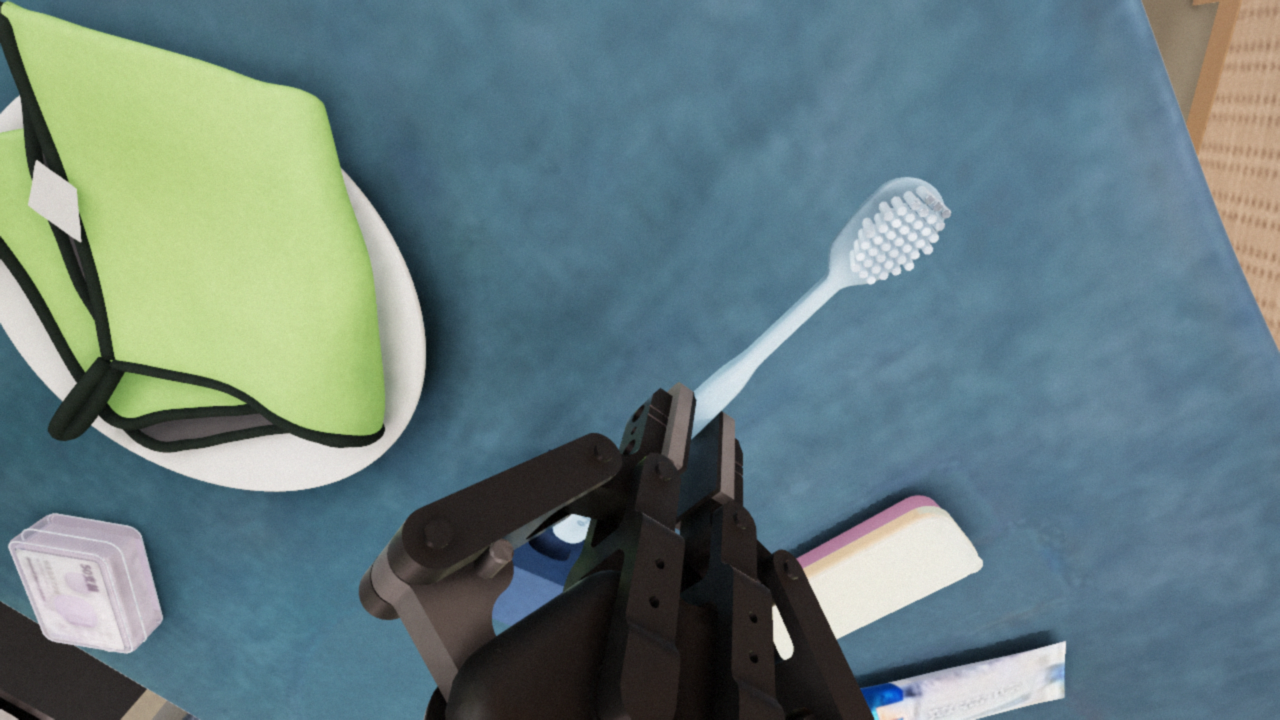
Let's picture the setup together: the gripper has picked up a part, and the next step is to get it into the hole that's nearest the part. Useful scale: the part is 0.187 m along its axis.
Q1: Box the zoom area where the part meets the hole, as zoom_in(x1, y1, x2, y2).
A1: zoom_in(460, 480, 610, 630)
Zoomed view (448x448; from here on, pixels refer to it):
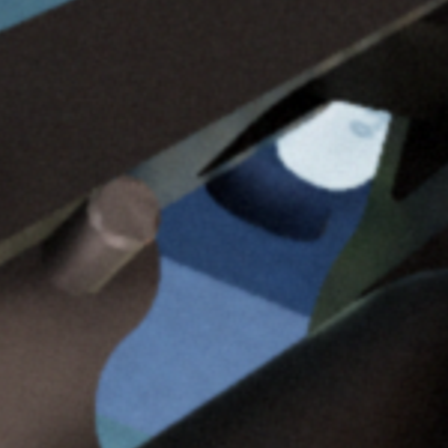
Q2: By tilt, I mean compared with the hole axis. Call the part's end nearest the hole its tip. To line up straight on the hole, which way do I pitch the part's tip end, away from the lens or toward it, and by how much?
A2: Toward the lens, 10°
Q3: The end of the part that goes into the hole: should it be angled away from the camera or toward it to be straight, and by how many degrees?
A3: Toward the camera, 10°
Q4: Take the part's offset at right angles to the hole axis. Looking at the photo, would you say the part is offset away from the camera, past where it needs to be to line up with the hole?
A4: No
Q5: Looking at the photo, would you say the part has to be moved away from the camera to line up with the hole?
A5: Yes
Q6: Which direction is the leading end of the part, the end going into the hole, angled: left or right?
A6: left
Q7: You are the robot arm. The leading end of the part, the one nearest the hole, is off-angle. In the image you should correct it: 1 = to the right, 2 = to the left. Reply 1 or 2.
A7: 1
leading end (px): [299, 169]
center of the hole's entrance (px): [268, 196]
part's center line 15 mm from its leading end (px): [355, 121]
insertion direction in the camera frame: [-0.43, 0.81, 0.41]
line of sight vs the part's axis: 40°
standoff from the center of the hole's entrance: 14 mm
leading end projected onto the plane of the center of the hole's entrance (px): [264, 234]
